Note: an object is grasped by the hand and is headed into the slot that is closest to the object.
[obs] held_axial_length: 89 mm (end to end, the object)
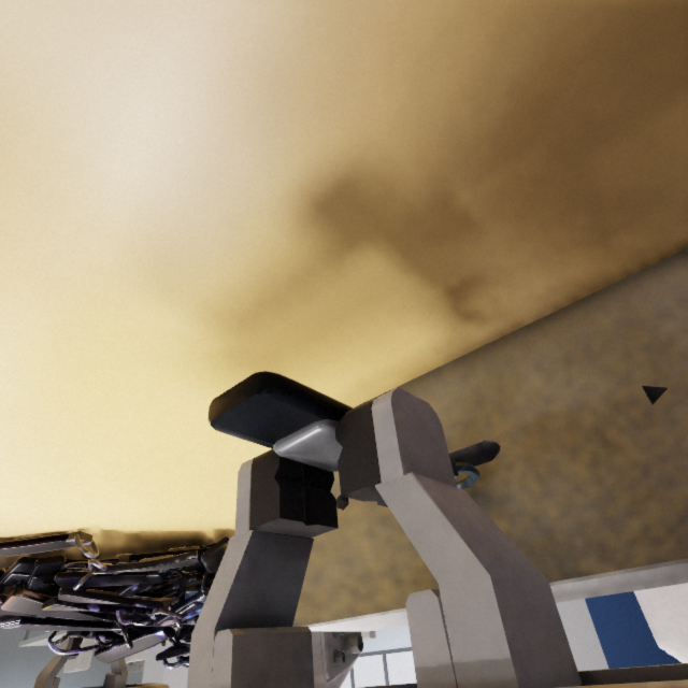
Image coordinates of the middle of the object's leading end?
(462, 486)
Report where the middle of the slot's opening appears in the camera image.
(469, 457)
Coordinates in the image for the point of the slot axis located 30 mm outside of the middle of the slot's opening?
(419, 430)
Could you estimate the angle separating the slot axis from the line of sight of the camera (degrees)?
30°
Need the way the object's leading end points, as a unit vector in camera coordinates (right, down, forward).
[0.65, 0.39, 0.65]
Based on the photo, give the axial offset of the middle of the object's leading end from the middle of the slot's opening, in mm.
2.3 mm
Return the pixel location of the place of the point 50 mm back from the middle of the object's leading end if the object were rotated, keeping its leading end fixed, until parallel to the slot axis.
(363, 443)
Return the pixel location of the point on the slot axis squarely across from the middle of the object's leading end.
(466, 455)
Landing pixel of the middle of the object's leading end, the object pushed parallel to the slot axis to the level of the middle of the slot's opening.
(465, 487)
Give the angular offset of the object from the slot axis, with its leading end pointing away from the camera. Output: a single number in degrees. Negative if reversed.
1
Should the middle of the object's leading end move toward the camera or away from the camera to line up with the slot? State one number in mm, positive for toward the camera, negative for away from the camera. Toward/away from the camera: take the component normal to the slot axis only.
-3.0
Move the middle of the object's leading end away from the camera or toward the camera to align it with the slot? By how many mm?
away, 3.0 mm
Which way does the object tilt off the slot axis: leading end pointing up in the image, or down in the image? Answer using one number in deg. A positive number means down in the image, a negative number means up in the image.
-1
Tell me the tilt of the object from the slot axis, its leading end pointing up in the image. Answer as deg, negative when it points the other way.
1
